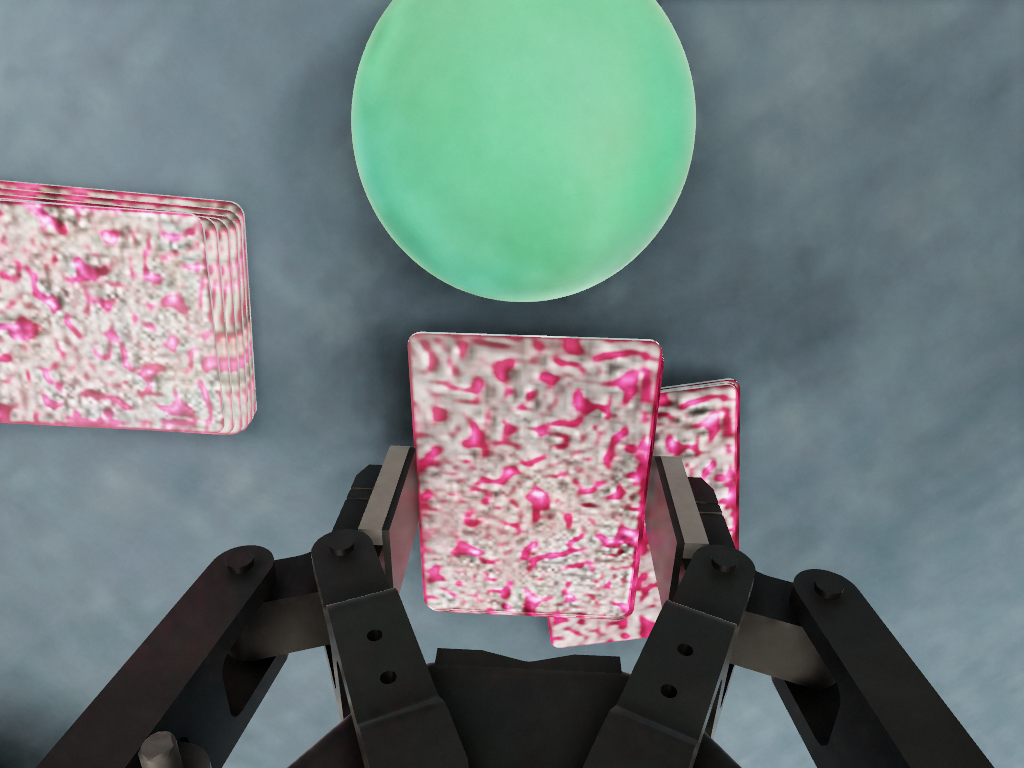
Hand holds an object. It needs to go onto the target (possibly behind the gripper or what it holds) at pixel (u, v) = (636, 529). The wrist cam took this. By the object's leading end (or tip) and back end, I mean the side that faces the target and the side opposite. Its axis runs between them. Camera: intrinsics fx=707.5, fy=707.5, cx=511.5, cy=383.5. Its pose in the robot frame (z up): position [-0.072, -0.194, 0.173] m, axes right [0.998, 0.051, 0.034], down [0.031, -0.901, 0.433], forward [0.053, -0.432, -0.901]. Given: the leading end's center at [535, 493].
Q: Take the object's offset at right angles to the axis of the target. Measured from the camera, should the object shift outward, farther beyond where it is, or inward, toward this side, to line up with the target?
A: Outward
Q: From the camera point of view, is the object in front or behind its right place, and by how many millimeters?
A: In front, 27 mm
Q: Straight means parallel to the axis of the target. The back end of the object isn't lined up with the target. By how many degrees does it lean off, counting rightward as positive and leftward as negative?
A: -5°
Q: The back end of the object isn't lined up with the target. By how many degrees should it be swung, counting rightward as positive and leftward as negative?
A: +5°
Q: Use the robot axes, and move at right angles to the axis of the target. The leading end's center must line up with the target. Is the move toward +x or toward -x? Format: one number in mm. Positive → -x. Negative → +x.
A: -32
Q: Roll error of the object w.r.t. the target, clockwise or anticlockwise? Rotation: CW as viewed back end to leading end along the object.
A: clockwise
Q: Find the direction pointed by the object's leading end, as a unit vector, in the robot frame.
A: [0.08, 0.06, -0.99]
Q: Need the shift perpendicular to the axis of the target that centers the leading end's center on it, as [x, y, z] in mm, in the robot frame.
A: [31.9, -19.0, 0.0]
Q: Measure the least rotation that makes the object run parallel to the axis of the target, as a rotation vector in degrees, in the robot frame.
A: [-4, 4, 0]
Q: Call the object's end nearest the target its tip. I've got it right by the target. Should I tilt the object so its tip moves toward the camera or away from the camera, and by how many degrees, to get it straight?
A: Tip away from the camera, 2°
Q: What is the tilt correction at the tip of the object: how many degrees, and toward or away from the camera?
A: 2° away from the camera
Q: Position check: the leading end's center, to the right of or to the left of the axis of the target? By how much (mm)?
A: left, 26 mm
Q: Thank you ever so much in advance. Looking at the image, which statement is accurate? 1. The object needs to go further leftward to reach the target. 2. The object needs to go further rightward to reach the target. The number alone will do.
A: 2
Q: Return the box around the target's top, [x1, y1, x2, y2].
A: [519, 381, 740, 650]
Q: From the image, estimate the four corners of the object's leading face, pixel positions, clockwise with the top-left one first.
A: [414, 342], [665, 348], [632, 615], [433, 608]
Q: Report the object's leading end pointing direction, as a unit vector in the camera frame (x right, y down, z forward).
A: [0.05, -0.49, 0.87]
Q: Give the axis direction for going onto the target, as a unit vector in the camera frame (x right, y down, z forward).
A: [-0.03, -0.43, 0.90]
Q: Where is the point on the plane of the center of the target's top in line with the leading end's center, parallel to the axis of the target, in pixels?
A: [532, 471]
